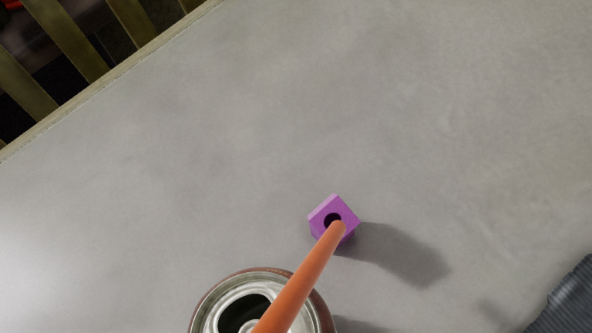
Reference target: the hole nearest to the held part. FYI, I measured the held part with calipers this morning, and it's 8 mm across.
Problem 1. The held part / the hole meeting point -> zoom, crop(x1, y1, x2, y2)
crop(270, 170, 370, 270)
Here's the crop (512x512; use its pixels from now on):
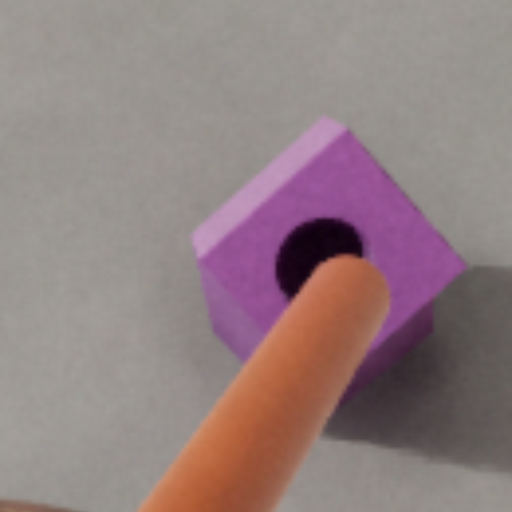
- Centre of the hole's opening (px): (325,268)
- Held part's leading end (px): (348,296)
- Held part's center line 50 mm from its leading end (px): (256,437)
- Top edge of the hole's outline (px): (325,217)
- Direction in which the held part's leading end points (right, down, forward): [0.22, -0.11, 0.97]

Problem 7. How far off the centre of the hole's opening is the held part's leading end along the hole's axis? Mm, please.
Hard to tell from nearly end-on: probably 5 to 36 mm. A look from the side would help.
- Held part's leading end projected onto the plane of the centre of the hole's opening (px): (324,266)
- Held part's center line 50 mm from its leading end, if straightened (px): (403,364)

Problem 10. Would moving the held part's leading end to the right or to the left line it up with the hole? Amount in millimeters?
0 mm

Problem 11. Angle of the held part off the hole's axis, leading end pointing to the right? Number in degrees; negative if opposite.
13

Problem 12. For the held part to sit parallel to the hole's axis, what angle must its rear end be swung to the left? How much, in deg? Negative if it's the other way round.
-13

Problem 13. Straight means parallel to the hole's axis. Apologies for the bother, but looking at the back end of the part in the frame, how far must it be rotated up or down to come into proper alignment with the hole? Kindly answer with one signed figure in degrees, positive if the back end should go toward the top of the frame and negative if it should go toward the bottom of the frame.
+7°
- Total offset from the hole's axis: 0 mm
